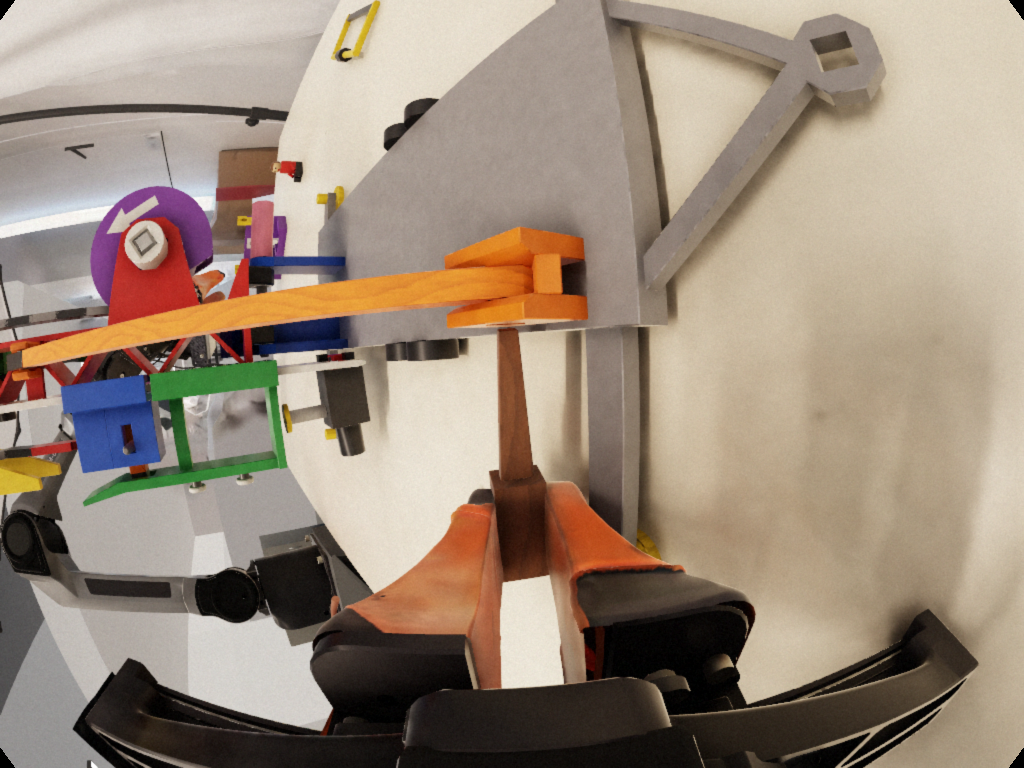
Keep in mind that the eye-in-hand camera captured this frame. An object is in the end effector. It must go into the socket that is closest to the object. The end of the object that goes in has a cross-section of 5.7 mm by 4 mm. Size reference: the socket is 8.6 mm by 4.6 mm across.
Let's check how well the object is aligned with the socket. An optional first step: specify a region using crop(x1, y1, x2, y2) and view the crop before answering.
crop(430, 290, 600, 460)
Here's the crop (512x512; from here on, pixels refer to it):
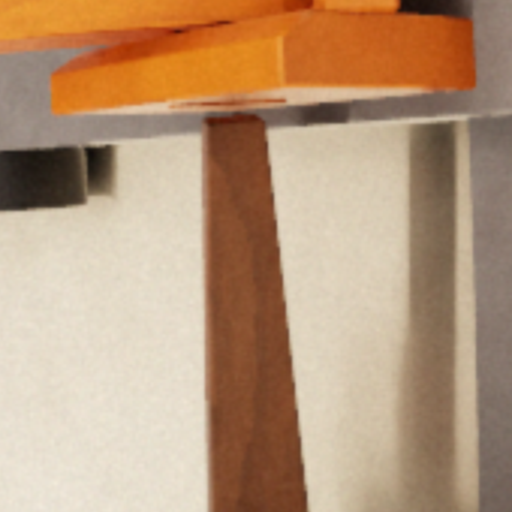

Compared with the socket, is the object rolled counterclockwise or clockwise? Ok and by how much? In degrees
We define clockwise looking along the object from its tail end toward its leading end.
Clockwise, 9.7°

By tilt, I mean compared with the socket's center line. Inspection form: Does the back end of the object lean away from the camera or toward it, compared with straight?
The back end leans 9.0° away from the camera.

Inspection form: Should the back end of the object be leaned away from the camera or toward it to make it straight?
The back end should be leaned 9.0° toward the camera.

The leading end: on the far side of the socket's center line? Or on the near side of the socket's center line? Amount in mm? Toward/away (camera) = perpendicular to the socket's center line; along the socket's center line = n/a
Hard to tell from this view: probably between 9.0 mm to the near side and 14.0 mm to the far side. I'd look again from closer, or from another side.

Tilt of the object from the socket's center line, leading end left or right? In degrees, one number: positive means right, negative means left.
+0.2

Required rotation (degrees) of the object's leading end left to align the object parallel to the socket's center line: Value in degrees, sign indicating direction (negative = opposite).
+0.2
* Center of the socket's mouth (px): (227, 101)
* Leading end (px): (232, 118)
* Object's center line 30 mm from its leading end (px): (254, 459)
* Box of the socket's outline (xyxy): [173, 96, 280, 106]
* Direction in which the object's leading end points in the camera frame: [-0.06, -0.97, -0.25]
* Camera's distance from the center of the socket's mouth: 11.0 cm
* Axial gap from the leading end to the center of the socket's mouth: 1.5 mm
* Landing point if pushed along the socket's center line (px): (231, 100)
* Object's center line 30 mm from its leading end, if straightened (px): (256, 476)
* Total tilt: 9.0°
